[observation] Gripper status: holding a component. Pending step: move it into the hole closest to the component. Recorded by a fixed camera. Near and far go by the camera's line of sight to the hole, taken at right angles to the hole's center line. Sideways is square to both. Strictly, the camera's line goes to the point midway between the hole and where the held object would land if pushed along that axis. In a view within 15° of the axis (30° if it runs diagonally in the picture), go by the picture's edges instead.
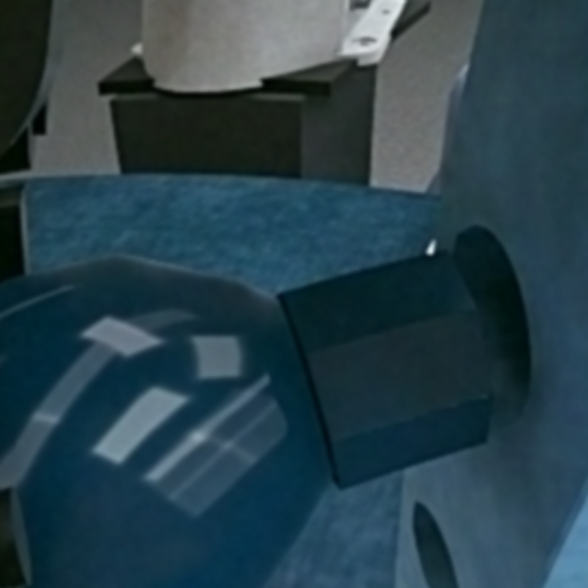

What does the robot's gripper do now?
Swing the component's tail end 3° toward the top of the picture and 3° toward the viewer, pivoting on its leading end. Move the component 1.2 mm toward the top of the picture and 1.7 mm away from the viewer. Then slide it straight in.
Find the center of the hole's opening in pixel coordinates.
(484, 328)
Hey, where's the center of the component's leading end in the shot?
(457, 344)
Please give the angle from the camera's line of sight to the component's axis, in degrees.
75
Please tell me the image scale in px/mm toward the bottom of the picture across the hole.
9.2
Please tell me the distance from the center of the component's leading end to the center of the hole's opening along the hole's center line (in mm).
3.8
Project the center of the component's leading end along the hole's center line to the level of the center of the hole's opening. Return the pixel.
(491, 337)
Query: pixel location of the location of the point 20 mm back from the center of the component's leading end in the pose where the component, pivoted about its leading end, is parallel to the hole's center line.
(265, 394)
